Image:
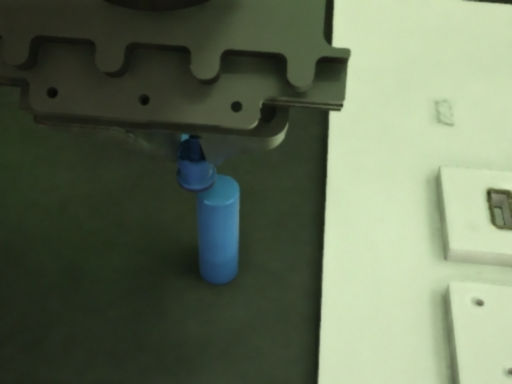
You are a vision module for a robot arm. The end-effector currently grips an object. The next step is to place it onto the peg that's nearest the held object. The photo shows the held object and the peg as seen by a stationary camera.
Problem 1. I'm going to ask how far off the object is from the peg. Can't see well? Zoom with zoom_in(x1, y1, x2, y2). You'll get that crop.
zoom_in(140, 90, 270, 220)
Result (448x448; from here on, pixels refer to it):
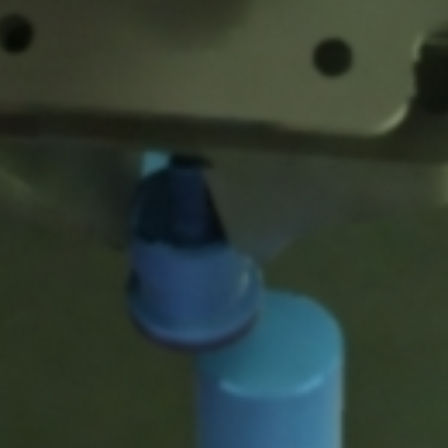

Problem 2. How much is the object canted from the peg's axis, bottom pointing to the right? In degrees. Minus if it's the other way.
1

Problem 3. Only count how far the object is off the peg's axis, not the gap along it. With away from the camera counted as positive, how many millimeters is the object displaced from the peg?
1.1 mm

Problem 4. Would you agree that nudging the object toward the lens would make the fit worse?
No

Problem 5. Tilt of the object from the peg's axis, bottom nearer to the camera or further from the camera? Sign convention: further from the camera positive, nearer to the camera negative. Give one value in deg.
5

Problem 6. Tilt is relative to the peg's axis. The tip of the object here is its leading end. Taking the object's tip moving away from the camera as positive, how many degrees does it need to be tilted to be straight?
-5°

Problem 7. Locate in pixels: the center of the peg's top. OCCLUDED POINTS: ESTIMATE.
(268, 340)

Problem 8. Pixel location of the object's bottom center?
(195, 303)

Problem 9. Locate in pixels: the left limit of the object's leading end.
(127, 305)

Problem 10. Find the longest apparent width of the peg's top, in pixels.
150

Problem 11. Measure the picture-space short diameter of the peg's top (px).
107

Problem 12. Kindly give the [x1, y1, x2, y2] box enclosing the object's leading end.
[127, 252, 263, 356]

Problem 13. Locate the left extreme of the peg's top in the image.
(192, 342)

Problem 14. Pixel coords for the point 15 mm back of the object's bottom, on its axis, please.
(189, 207)

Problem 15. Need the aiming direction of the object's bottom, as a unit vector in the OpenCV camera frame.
[-0.03, 0.63, 0.78]

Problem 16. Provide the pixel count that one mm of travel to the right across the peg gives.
9.4

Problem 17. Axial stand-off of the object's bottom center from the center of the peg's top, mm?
4.7 mm

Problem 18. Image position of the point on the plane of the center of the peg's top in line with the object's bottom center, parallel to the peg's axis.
(196, 334)

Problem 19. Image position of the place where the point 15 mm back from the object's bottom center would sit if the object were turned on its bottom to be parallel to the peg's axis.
(191, 199)
